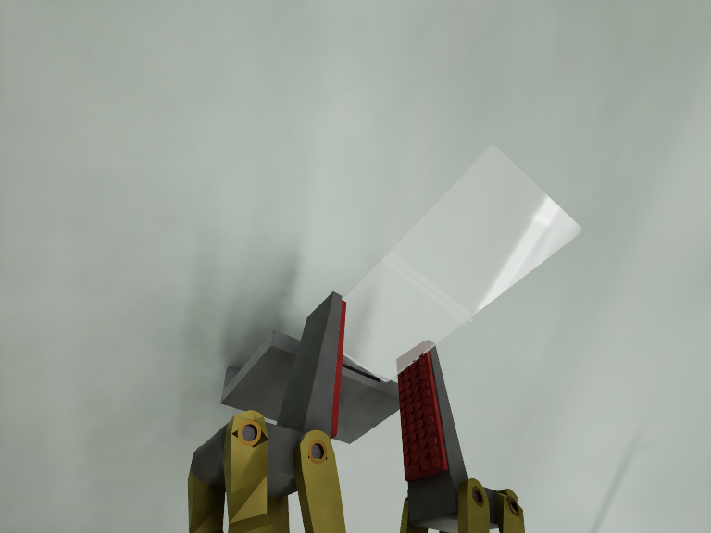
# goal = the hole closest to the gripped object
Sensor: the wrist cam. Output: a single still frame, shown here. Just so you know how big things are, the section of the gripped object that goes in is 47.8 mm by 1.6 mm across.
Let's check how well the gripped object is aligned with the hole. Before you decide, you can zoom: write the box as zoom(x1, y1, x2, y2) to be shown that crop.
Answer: zoom(180, 10, 610, 440)
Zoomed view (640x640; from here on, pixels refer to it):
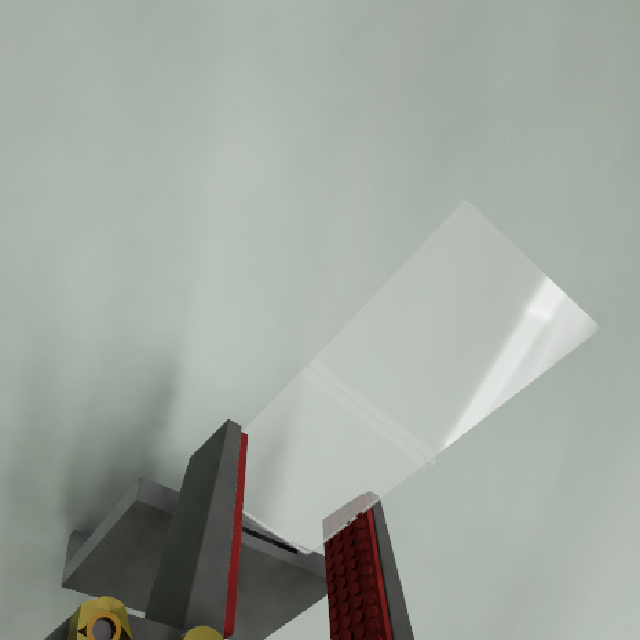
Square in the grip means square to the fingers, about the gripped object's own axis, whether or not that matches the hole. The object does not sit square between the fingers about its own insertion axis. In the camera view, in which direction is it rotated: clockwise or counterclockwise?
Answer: Clockwise
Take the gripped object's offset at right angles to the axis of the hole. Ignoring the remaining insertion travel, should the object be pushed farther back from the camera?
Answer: Yes.
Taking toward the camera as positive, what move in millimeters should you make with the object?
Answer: -1.5 mm
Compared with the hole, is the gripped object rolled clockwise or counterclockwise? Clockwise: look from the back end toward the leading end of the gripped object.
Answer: clockwise
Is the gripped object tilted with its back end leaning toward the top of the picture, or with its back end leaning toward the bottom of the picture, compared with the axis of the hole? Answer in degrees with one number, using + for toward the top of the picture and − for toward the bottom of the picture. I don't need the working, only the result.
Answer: 0
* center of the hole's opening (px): (244, 529)
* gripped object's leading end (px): (253, 518)
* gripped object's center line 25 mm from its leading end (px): (301, 476)
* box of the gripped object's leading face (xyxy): [195, 479, 307, 556]
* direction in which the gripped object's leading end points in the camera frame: [-0.61, 0.66, 0.44]
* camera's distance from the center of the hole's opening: 17.2 cm
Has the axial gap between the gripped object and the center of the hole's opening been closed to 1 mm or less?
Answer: no
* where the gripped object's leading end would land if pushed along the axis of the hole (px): (240, 530)
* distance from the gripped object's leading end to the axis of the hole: 1.6 mm
